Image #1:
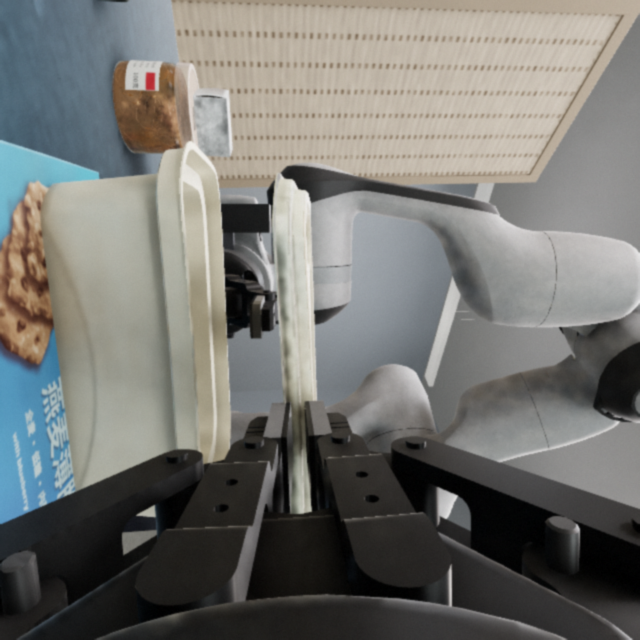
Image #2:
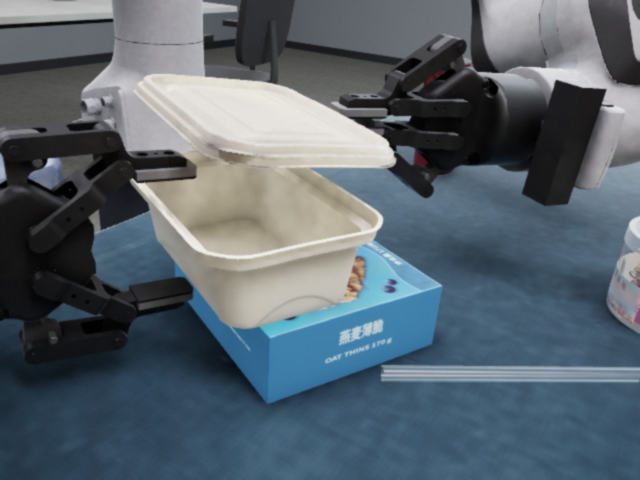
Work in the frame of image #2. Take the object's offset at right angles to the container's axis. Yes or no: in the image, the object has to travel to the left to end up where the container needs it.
Yes
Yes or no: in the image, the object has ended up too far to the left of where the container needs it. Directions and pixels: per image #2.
No
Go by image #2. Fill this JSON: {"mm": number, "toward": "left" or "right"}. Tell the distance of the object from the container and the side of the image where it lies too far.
{"mm": 7.0, "toward": "right"}
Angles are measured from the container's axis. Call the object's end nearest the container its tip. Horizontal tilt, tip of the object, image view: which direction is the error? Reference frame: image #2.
Left
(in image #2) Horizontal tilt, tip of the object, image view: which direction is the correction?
Right
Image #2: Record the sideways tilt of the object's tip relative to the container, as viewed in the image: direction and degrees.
Left, 6°
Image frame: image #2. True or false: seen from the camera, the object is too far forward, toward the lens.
False
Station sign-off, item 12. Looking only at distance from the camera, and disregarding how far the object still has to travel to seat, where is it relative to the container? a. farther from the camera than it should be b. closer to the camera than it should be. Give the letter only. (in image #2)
a
